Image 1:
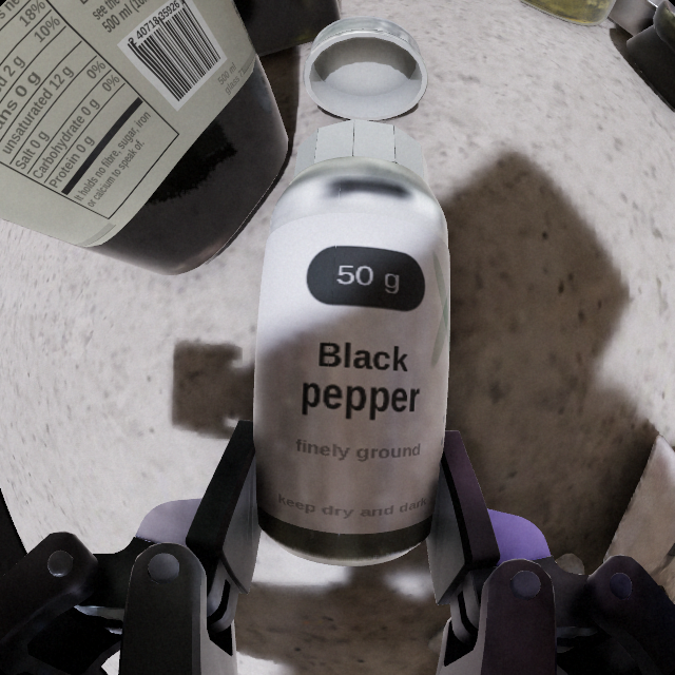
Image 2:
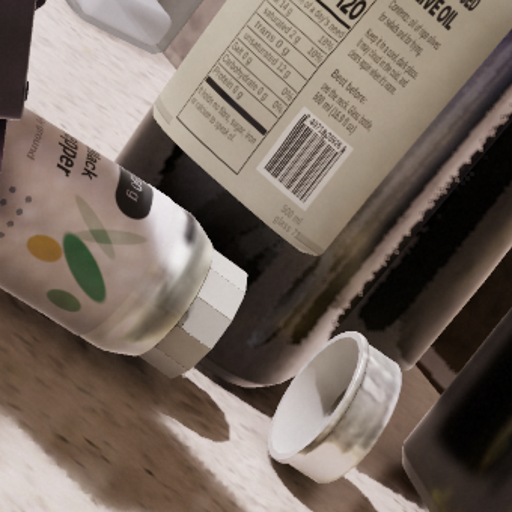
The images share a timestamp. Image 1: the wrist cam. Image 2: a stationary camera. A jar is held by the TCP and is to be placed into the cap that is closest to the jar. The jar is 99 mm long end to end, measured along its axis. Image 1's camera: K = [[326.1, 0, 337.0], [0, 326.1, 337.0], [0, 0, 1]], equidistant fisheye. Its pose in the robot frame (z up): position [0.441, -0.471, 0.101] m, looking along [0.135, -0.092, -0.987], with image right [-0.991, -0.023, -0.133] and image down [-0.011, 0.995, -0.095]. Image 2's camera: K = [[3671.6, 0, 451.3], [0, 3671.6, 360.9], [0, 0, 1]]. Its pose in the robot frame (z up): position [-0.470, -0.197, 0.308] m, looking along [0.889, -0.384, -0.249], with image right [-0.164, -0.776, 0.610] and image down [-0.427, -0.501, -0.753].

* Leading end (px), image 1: (361,164)
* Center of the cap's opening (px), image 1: (365,80)
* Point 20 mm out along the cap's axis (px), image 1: (367,116)
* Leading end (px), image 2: (204,323)
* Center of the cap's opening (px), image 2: (316,395)
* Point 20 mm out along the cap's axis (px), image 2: (261,356)
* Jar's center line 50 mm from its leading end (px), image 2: (62,220)
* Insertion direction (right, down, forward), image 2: [0.74, 0.54, 0.40]
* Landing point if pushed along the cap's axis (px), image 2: (310,397)
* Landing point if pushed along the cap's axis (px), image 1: (360,84)
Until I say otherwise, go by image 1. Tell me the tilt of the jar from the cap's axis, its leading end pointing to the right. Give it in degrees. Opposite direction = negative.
1
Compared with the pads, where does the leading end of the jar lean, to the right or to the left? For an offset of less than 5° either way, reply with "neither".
neither
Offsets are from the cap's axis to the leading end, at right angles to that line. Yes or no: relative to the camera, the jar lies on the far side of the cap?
Yes
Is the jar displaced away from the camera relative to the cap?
Yes
